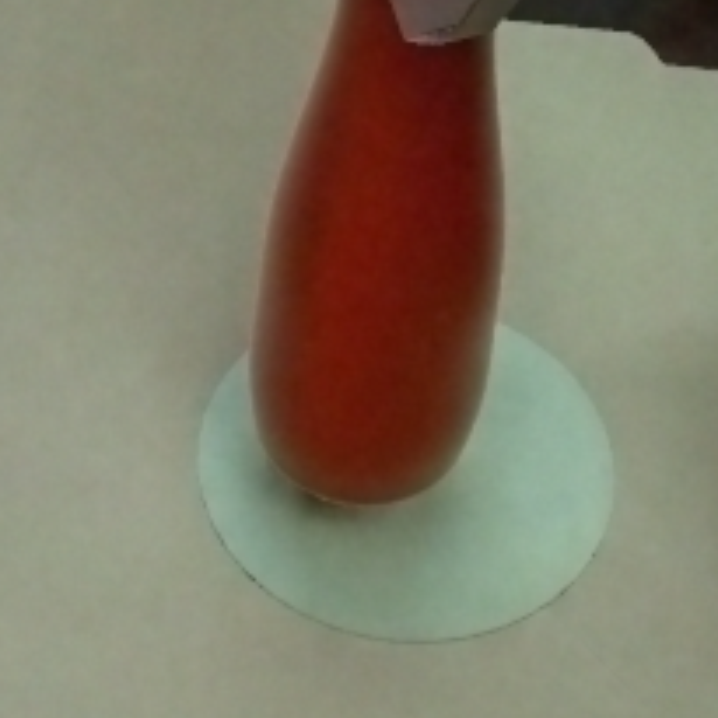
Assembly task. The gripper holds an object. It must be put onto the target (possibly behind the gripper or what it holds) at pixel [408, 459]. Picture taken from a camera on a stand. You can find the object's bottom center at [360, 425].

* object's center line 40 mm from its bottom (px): [408, 66]
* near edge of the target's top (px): [382, 637]
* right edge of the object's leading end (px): [466, 441]
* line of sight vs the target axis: 37 degrees
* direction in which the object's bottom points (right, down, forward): [-0.13, 0.70, 0.71]
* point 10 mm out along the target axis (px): [420, 383]

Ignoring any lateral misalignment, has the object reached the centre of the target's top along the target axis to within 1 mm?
no
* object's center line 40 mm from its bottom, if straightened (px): [409, 79]
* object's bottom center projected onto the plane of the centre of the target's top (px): [357, 448]

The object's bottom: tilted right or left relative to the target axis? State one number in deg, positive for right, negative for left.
0

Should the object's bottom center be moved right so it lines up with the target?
yes

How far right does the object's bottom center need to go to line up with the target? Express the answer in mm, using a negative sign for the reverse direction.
4.2

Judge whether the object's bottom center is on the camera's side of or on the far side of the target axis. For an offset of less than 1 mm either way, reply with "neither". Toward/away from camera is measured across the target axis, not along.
neither

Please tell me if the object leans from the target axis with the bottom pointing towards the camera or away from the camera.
towards

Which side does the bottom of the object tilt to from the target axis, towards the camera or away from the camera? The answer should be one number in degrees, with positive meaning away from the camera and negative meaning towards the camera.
-2
